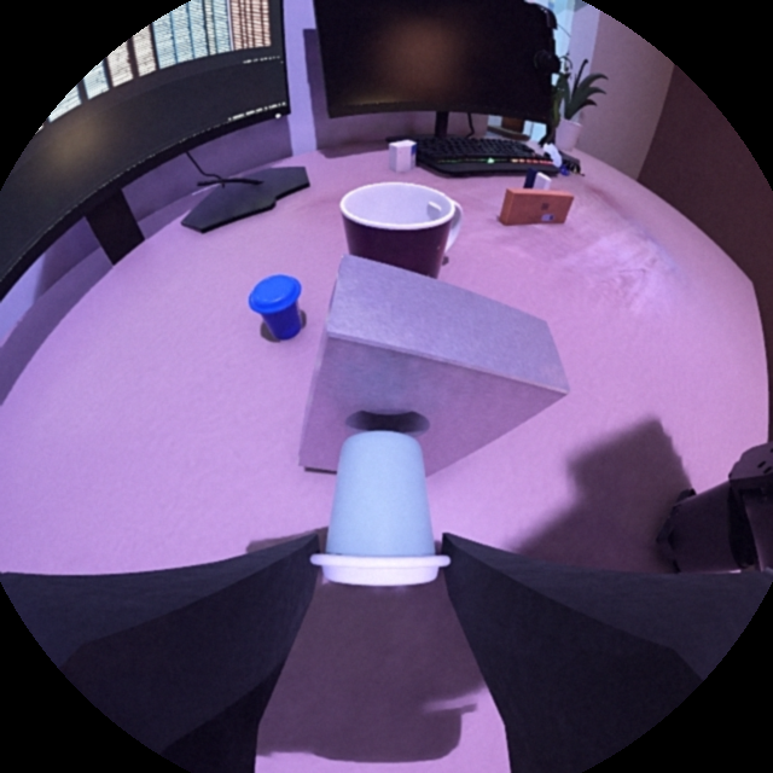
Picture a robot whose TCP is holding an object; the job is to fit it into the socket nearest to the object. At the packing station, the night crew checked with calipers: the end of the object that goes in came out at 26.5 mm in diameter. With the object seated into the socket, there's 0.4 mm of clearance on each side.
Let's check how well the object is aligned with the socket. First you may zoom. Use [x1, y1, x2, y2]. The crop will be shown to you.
[250, 350, 530, 630]
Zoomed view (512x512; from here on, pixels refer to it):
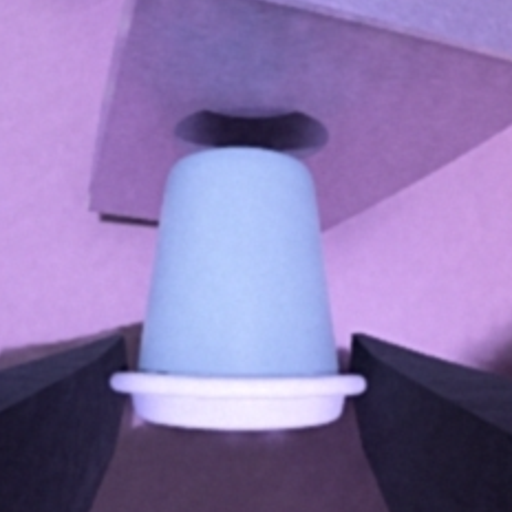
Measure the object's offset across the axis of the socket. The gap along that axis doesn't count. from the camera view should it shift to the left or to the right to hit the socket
to the right
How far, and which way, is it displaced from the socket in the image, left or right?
1.7 mm left
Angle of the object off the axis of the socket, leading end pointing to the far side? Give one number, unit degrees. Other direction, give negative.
2
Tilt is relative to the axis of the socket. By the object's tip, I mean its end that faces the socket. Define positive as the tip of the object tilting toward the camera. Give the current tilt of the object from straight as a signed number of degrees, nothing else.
-2
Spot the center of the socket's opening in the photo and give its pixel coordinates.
[250, 139]
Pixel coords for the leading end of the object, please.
[240, 173]
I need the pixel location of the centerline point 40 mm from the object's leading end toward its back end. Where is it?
[237, 411]
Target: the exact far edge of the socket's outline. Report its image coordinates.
[249, 166]
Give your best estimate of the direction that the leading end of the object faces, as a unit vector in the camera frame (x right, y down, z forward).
[0.00, -0.84, 0.55]
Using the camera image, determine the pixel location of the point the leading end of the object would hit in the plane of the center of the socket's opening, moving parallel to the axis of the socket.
[241, 140]
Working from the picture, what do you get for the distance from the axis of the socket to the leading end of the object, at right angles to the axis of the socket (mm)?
1.7 mm
